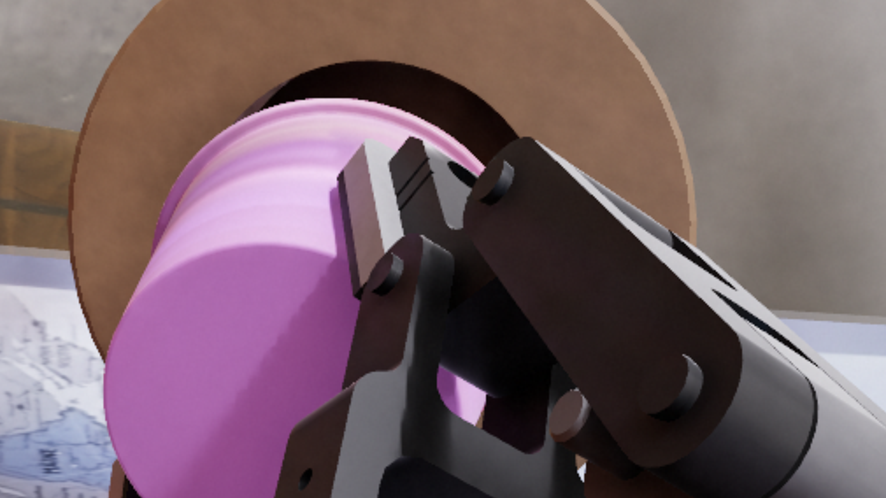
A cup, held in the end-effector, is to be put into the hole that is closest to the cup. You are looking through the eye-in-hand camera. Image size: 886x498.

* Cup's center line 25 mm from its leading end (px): (313, 338)
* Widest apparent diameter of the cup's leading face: 382 px
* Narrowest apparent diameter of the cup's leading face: 353 px

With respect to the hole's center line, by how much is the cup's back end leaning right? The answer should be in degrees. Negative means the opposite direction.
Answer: -1

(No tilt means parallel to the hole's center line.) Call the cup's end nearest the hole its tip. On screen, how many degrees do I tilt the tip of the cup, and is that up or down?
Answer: 6°, down

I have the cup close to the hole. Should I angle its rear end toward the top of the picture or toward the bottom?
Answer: Top
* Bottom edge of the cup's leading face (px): (339, 456)

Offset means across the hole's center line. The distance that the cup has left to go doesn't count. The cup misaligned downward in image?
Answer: Yes

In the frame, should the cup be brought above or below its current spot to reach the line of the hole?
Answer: Above
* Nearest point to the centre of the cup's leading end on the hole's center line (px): (355, 266)
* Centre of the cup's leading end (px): (338, 285)

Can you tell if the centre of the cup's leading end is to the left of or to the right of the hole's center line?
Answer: Left

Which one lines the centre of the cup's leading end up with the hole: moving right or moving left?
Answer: Right
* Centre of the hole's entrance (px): (368, 243)
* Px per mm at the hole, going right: 5.2
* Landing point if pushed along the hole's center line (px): (352, 261)

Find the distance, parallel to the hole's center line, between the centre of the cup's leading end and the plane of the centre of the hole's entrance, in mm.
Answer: Unclear from nearly end-on: about 0 to 25 mm. A side view would settle it.
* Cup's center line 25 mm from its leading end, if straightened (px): (316, 322)
